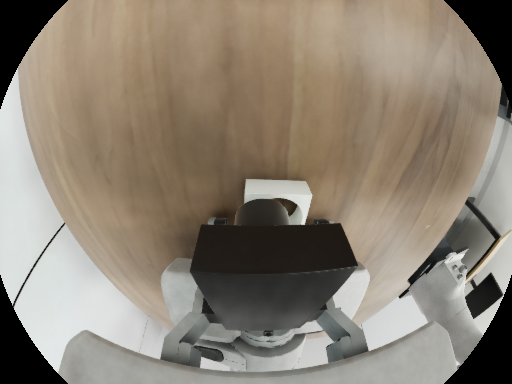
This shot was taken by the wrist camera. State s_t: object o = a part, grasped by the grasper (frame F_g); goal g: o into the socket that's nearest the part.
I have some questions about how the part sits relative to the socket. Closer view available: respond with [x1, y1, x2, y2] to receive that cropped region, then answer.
[170, 120, 400, 350]
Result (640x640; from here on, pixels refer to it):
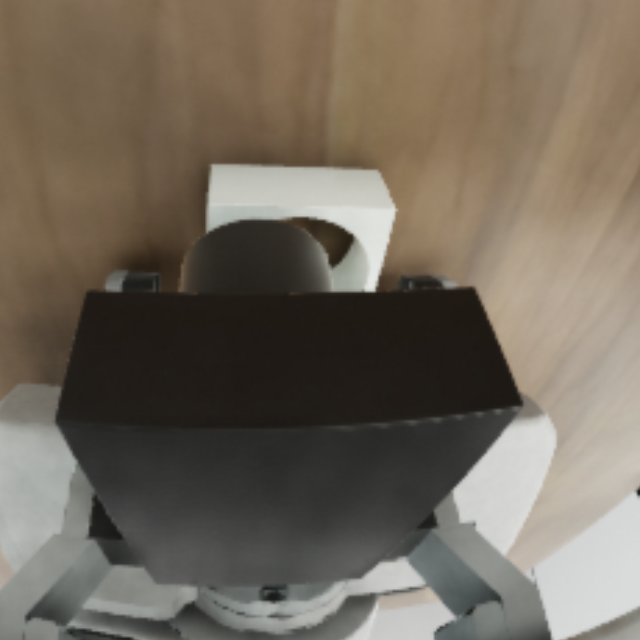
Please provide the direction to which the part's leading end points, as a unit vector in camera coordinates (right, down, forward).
[-0.01, -0.60, 0.80]
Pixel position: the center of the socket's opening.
(294, 278)
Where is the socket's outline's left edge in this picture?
(219, 285)
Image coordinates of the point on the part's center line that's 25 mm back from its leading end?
(259, 358)
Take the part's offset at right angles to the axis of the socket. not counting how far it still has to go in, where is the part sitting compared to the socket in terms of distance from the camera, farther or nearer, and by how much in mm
nearer, 11 mm
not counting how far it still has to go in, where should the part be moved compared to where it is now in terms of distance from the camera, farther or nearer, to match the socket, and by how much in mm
farther, 11 mm
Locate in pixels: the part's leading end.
(255, 274)
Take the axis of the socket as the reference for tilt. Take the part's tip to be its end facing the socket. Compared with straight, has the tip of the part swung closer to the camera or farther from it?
closer
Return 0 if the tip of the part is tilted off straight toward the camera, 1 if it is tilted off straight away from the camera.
0
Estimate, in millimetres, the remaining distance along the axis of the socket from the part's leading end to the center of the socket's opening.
10 mm
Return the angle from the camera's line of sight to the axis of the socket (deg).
43.2
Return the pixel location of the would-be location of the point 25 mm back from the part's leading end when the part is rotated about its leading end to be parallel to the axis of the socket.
(259, 354)
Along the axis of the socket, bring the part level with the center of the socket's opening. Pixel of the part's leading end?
(254, 249)
